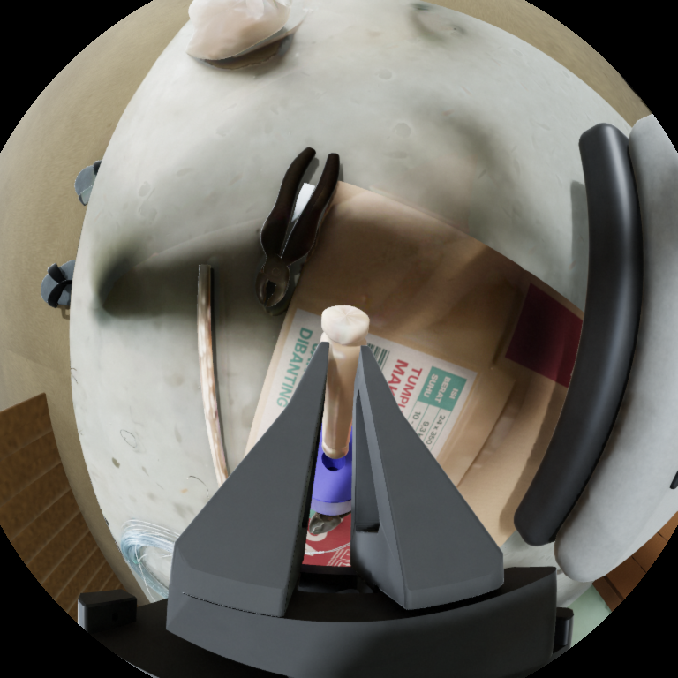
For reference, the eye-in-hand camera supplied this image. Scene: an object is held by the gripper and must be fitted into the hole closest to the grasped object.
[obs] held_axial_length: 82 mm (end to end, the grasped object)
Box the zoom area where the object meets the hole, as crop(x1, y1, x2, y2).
crop(230, 370, 370, 510)
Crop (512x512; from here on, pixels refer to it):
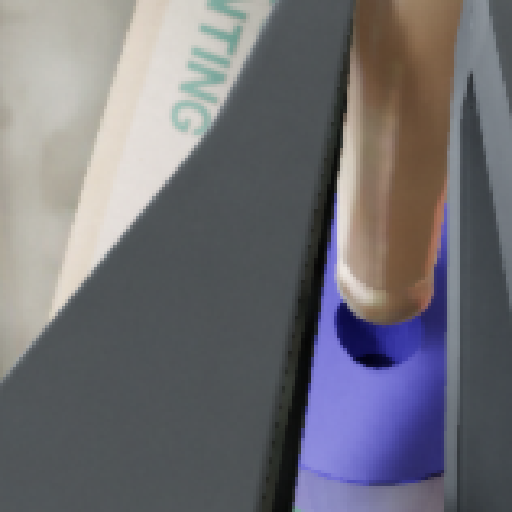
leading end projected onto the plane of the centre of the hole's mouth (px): (379, 352)
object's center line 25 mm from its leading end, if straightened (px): (388, 209)
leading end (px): (384, 284)

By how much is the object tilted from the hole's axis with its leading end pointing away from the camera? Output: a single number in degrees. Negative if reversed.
-9
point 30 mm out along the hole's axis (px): (382, 260)
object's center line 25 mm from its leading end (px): (392, 184)
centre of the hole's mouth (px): (378, 326)

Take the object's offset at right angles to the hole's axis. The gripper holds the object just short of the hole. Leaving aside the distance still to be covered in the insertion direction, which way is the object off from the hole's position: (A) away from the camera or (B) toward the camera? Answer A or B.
B

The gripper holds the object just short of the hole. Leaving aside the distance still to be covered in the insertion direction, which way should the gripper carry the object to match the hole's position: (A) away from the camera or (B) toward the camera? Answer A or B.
A
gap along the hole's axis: 32.3 mm
